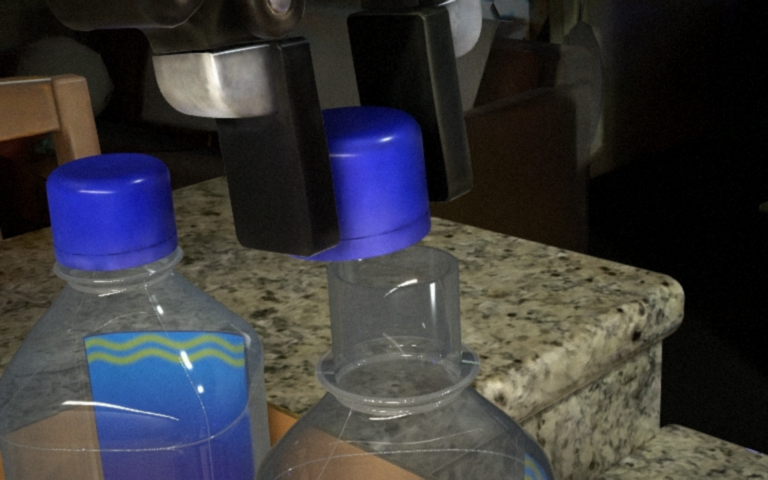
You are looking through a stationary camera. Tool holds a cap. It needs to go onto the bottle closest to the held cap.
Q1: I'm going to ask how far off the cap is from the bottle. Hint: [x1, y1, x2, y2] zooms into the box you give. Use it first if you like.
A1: [160, 0, 520, 360]
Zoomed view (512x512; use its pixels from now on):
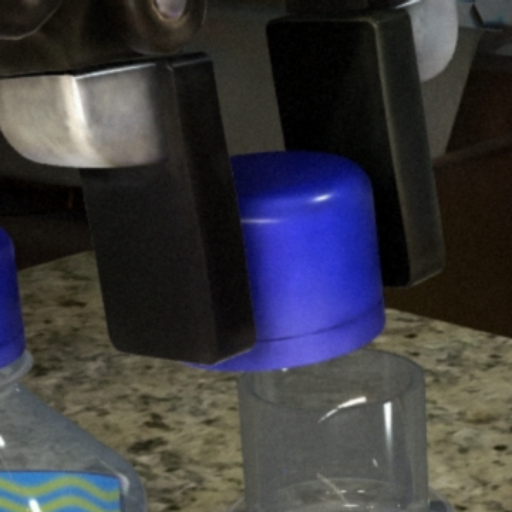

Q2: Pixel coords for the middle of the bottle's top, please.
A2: [331, 378]

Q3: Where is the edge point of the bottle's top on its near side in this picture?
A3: [334, 412]

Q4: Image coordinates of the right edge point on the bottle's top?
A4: [425, 373]

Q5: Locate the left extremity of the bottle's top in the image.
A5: [236, 383]

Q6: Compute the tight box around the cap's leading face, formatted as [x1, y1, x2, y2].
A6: [161, 296, 385, 372]

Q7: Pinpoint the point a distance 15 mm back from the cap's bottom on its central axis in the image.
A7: [261, 225]

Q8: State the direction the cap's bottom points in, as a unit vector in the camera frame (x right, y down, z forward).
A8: [0.09, 0.94, 0.33]

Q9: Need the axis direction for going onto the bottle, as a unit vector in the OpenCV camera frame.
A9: [0.05, 0.94, 0.33]

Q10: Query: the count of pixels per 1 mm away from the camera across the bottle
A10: 2.6

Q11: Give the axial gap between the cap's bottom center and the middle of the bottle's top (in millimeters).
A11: 5.6

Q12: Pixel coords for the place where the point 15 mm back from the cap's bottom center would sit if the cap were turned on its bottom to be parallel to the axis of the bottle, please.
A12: [266, 225]

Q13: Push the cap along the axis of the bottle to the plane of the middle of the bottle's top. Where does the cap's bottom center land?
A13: [275, 371]

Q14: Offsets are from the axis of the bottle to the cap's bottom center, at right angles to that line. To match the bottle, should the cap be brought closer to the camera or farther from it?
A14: Closer

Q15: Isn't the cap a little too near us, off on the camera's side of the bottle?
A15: No

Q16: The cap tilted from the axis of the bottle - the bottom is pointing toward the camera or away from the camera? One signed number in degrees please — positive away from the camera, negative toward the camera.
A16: 0

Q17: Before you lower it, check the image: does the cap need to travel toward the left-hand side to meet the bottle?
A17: No

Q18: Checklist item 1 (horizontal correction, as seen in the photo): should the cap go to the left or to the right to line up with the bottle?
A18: Right

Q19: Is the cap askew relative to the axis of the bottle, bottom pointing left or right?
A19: right

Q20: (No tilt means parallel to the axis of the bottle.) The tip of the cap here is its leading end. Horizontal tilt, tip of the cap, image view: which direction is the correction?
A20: Left

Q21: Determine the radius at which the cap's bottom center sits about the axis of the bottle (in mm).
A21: 8.4
